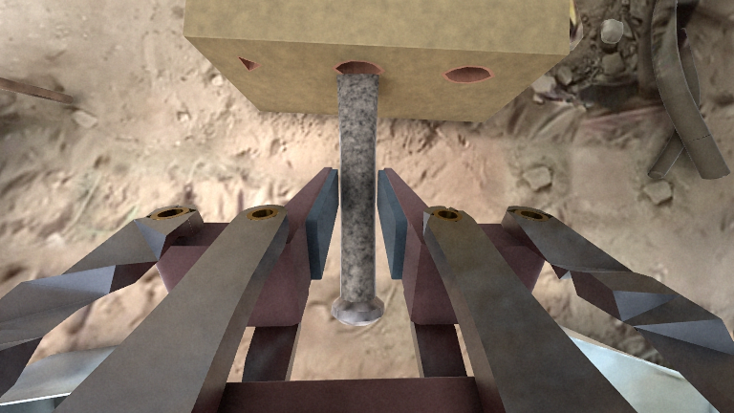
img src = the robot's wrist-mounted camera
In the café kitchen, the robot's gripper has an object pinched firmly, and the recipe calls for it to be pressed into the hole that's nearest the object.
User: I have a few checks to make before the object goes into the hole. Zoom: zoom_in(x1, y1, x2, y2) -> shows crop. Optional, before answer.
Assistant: zoom_in(210, 30, 440, 260)
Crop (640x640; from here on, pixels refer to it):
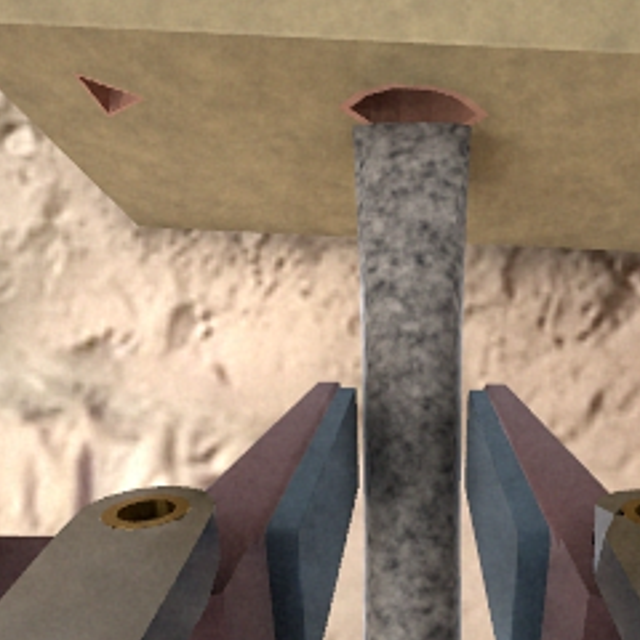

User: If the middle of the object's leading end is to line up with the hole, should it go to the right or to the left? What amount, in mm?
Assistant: 0 mm

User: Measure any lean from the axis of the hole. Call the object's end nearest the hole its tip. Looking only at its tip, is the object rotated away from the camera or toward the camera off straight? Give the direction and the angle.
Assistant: Away from the camera, 4°

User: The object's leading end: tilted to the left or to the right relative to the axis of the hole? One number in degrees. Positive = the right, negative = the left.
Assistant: -3
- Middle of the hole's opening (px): (413, 111)
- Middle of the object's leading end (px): (411, 125)
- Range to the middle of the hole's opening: 14.4 cm
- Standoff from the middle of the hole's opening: 3 mm
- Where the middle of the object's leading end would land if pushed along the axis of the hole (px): (412, 110)
